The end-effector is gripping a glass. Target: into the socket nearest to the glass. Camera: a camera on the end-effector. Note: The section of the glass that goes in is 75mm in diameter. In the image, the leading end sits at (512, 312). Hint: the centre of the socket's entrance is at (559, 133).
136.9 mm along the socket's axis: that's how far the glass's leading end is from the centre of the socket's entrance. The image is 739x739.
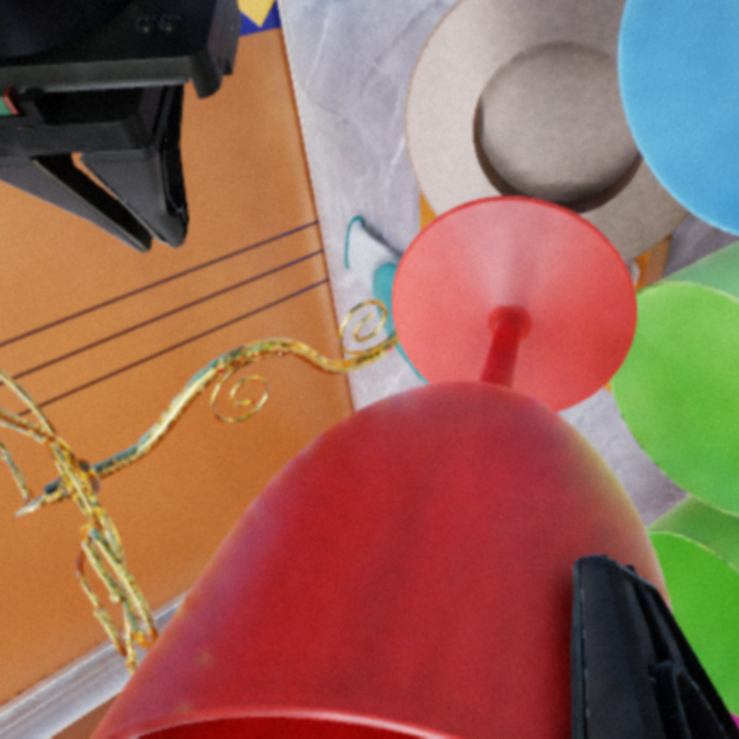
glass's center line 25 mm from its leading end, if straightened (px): (504, 354)

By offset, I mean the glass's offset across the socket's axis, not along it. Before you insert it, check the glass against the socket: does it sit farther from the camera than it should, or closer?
Farther

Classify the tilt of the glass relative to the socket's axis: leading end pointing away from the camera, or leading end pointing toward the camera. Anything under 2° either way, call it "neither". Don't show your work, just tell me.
neither

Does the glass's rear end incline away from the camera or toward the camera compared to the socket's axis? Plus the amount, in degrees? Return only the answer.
1° toward
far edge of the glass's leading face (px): (497, 412)
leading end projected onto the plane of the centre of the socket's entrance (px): (537, 175)
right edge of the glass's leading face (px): (634, 332)
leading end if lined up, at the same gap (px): (545, 256)
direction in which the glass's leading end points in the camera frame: [0.14, -0.47, 0.87]

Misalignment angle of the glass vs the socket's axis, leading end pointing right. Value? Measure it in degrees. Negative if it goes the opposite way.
1

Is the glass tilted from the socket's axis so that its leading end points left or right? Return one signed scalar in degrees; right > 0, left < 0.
1
